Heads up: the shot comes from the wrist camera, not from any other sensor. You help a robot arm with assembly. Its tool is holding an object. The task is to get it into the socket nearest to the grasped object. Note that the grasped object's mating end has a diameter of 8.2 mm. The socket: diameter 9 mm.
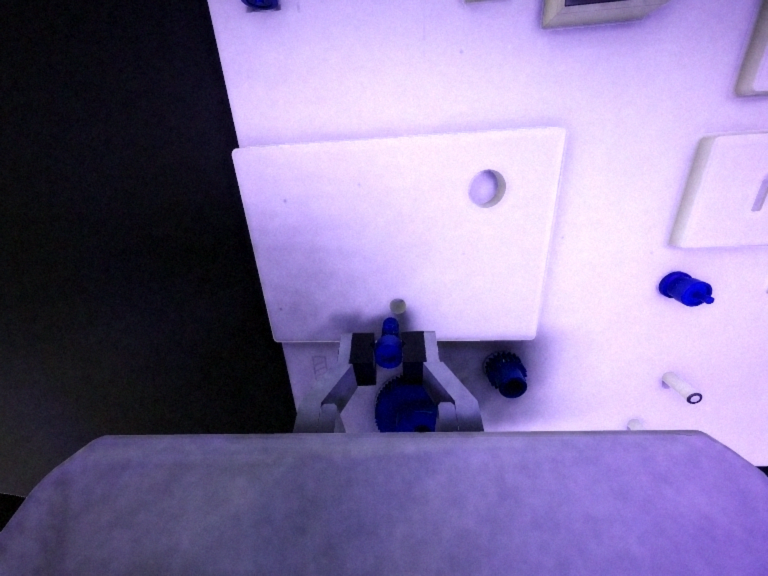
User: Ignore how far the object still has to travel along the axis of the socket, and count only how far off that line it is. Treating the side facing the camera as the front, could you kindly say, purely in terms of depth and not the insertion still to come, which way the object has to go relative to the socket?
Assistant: Toward the front
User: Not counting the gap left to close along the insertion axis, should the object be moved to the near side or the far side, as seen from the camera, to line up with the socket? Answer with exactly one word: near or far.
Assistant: near
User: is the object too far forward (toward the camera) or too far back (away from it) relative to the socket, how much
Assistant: too far back, 5.1 mm
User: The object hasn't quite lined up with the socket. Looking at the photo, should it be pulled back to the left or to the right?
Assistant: It should be pulled back to the right.
